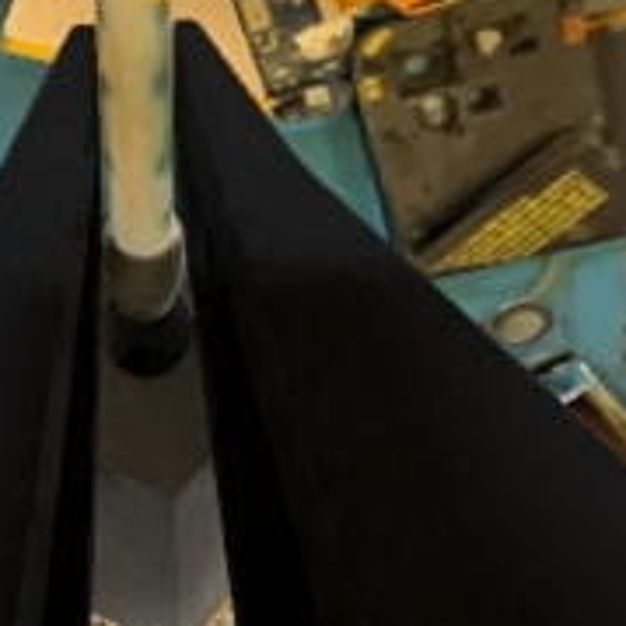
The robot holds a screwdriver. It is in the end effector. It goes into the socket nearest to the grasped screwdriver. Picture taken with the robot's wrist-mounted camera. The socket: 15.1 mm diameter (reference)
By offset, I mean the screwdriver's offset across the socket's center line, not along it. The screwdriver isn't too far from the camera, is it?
No, it isn't.
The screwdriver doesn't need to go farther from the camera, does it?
Yes, it does.
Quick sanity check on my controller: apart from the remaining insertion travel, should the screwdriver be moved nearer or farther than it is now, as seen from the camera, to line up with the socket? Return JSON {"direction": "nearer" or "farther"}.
{"direction": "farther"}
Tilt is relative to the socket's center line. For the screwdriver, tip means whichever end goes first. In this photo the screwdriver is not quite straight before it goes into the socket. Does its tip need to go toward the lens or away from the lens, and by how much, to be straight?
Toward the lens, 4°
